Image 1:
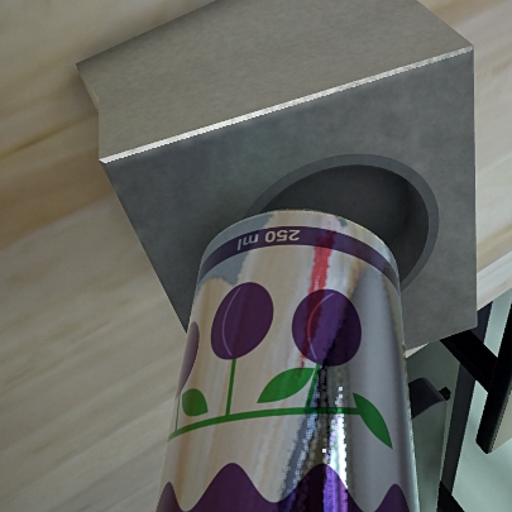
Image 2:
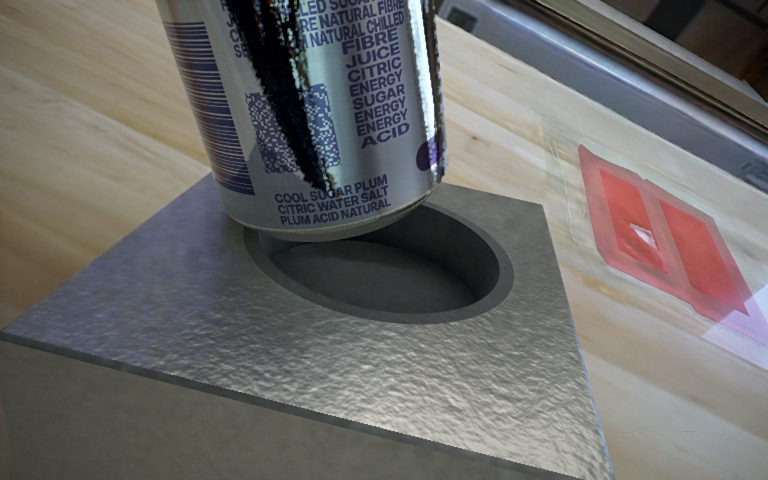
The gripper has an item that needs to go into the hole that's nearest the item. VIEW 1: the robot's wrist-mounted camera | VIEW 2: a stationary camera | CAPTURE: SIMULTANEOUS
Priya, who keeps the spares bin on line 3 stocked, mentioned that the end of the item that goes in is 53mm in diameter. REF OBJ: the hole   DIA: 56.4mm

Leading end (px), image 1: [299, 264]
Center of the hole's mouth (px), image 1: [338, 248]
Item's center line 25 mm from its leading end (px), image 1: [296, 342]
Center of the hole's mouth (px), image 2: [381, 241]
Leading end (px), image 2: [339, 194]
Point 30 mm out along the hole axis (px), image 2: [406, 117]
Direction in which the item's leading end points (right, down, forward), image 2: [0.15, 0.85, 0.51]
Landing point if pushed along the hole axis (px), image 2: [335, 220]
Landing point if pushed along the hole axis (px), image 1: [293, 248]
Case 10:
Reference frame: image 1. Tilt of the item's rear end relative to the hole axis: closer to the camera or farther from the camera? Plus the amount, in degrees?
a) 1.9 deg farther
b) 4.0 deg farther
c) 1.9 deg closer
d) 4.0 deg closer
b
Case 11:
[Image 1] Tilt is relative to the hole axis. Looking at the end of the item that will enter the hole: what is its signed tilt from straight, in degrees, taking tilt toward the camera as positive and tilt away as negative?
4.0°
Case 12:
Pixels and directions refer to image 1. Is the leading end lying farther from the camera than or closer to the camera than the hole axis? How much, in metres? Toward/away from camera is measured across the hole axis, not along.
0.0069 m closer
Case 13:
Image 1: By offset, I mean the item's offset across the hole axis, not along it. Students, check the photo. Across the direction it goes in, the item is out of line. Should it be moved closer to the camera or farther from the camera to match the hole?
Farther
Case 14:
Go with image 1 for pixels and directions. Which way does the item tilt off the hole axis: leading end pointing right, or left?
Right
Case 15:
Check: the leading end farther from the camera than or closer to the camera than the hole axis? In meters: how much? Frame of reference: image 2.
0.0068 m farther
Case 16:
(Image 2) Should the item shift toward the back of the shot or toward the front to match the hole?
Toward the front
